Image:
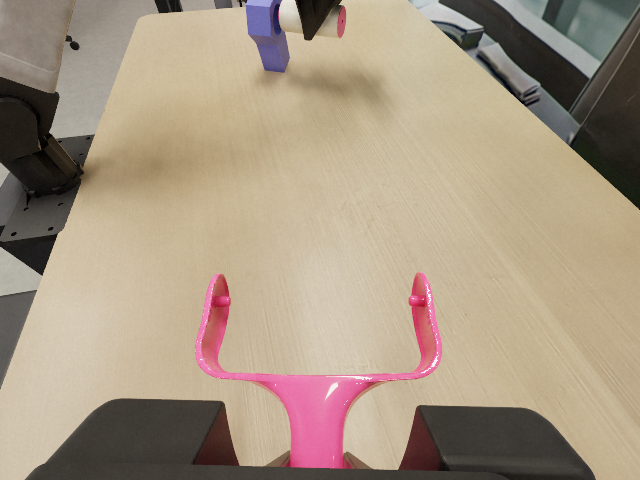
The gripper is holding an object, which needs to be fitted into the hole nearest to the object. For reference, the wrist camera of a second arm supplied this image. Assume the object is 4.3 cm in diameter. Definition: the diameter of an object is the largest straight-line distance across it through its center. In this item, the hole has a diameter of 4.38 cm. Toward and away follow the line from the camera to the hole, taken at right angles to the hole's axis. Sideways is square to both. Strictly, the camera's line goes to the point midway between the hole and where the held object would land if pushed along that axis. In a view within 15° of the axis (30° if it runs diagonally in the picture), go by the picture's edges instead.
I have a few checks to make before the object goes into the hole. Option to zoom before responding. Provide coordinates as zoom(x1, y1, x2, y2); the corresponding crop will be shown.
zoom(250, 0, 350, 100)
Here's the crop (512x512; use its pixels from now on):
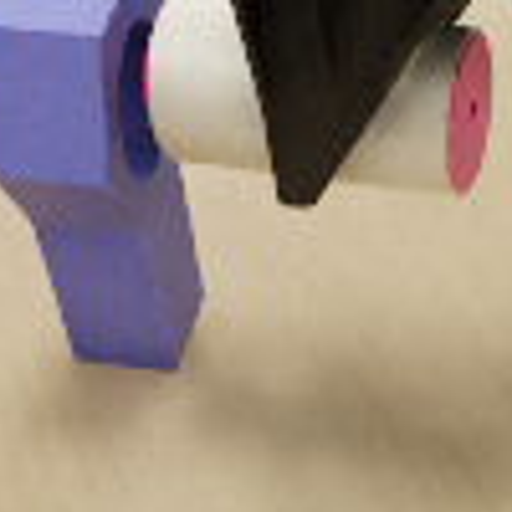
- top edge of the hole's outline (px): (143, 18)
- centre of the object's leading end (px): (174, 80)
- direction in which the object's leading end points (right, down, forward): [-0.93, -0.27, 0.23]
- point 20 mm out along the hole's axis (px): (201, 108)
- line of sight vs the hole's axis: 69°
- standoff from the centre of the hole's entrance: 11 mm
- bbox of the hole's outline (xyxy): [118, 18, 166, 182]
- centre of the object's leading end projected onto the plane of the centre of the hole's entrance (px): (141, 77)
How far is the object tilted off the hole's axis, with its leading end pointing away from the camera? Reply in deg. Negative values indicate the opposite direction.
+6
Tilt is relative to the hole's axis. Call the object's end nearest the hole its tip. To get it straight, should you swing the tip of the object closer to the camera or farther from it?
closer
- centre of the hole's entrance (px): (143, 102)
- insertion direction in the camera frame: [-0.97, -0.20, 0.16]
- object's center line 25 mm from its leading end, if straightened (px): (248, 87)
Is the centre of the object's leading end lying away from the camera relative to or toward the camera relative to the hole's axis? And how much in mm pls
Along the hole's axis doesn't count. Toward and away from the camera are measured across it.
Unclear from this view: somewhere between 8 mm toward and 12 mm away. A closer look or another angle would help.
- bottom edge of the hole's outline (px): (143, 183)
